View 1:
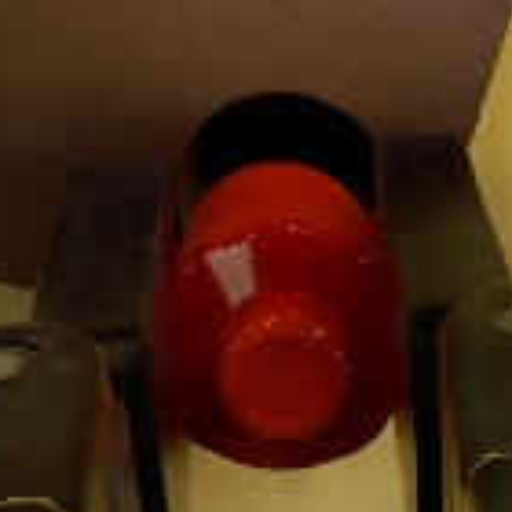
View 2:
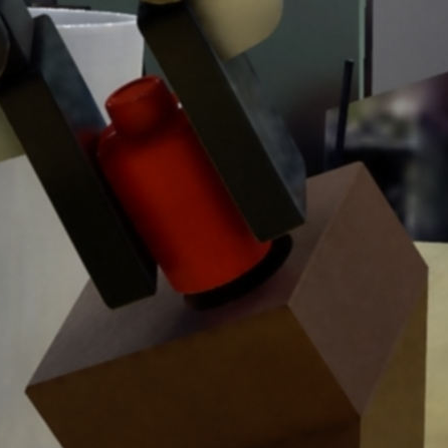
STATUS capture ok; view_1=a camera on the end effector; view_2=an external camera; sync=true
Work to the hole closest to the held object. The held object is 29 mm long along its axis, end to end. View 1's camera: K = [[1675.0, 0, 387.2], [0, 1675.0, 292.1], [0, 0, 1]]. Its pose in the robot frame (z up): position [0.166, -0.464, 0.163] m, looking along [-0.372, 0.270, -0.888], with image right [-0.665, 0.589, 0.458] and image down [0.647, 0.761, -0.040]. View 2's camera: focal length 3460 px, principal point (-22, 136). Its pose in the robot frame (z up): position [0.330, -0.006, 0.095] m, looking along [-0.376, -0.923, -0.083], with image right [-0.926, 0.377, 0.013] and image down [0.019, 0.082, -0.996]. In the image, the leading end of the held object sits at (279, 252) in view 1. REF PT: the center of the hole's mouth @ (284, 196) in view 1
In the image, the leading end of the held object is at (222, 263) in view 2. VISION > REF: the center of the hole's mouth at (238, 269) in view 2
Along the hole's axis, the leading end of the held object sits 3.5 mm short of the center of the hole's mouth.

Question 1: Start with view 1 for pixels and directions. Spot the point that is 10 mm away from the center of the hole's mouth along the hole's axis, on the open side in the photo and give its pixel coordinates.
(275, 237)
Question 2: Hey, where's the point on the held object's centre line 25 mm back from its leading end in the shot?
(283, 360)
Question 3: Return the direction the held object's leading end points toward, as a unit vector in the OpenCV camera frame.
[-0.07, -0.32, 0.95]
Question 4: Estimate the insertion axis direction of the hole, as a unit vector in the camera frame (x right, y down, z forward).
[0.01, -0.37, 0.93]
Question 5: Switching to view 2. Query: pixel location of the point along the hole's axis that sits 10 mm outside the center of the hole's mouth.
(201, 214)
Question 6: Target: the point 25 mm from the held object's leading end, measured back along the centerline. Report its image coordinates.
(143, 111)
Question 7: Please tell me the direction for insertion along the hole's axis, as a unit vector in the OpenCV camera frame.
[0.53, 0.79, 0.32]
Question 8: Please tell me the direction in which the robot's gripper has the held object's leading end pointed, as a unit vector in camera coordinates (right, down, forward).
[0.45, 0.85, 0.29]
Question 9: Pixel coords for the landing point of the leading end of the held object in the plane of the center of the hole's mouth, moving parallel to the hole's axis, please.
(234, 283)
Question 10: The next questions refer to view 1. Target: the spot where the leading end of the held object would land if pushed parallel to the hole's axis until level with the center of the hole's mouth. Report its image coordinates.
(281, 238)
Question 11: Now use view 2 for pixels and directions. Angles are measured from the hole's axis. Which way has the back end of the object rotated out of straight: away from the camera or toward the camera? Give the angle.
Away from the camera, 2°
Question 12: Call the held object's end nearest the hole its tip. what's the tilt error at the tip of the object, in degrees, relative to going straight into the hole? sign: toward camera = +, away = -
+2°
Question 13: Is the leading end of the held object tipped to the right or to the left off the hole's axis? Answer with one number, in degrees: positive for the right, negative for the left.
-5
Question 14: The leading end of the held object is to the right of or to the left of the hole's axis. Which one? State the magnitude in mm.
Left, 1.4 mm
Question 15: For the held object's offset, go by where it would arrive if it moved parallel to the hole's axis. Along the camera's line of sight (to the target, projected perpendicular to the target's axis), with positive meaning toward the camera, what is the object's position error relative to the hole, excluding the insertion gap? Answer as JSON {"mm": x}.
{"mm": 3.4}
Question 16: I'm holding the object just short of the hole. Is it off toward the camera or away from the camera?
It's off toward the camera.
